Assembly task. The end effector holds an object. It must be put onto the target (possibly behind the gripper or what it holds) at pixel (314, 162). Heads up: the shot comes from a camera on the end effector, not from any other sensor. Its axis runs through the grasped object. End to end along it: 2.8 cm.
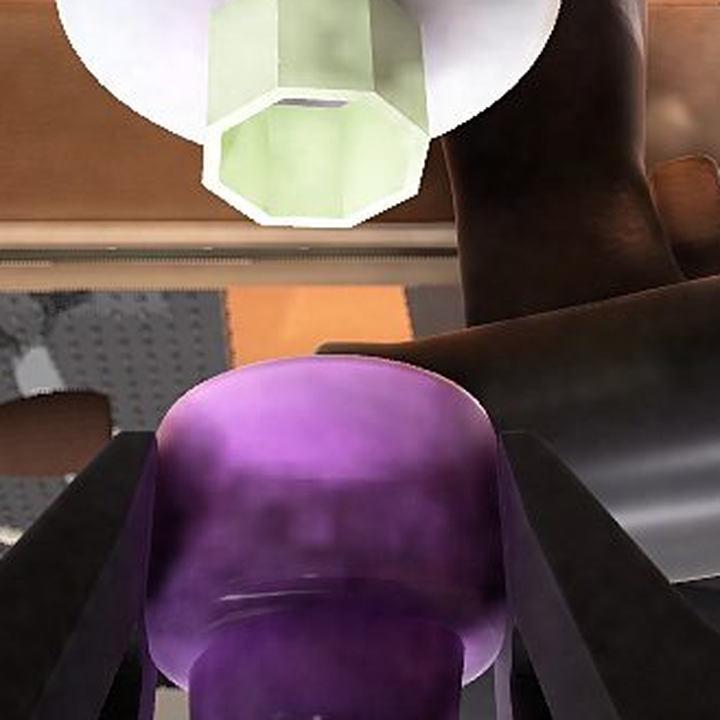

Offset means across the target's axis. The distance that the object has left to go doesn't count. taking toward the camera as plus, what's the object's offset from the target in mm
+2.8 mm
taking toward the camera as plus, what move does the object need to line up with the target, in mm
-2.8 mm
